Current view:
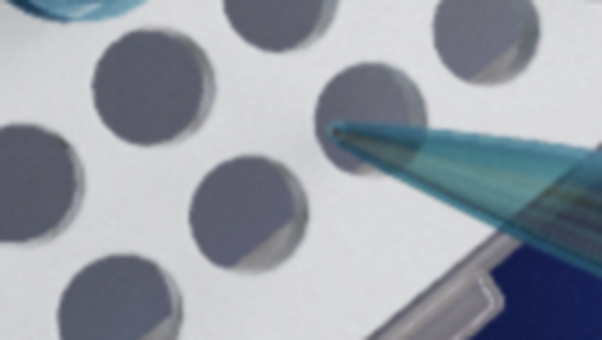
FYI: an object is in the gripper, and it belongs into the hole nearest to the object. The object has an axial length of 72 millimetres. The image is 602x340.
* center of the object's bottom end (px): (336, 131)
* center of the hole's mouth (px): (370, 120)
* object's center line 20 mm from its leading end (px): (476, 174)
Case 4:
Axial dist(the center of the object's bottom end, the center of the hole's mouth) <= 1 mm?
yes
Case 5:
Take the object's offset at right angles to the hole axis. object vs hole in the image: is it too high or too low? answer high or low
low
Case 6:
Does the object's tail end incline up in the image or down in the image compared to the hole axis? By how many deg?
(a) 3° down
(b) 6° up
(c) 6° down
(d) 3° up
c
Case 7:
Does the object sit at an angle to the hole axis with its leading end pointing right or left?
left
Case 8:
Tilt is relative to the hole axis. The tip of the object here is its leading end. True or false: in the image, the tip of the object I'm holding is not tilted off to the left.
False
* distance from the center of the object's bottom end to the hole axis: 3 mm
